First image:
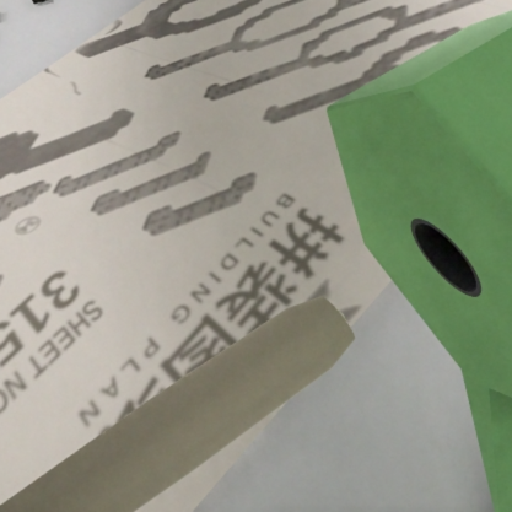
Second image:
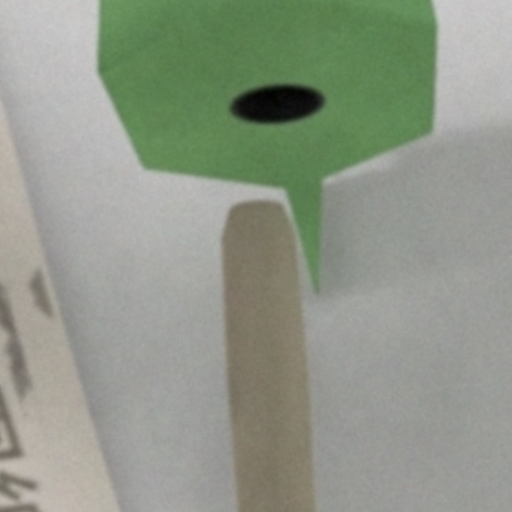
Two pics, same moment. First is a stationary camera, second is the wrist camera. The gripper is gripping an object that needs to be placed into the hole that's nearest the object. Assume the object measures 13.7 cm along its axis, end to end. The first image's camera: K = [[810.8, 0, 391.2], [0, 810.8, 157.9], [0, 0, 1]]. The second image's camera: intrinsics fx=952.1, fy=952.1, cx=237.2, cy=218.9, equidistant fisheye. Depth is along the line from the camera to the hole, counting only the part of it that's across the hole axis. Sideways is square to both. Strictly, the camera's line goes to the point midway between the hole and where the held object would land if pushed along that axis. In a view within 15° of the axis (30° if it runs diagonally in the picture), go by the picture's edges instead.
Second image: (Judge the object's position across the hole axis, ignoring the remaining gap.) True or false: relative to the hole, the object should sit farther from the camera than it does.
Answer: False
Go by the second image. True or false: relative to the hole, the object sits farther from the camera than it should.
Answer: True
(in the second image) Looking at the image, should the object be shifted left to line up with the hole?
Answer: No
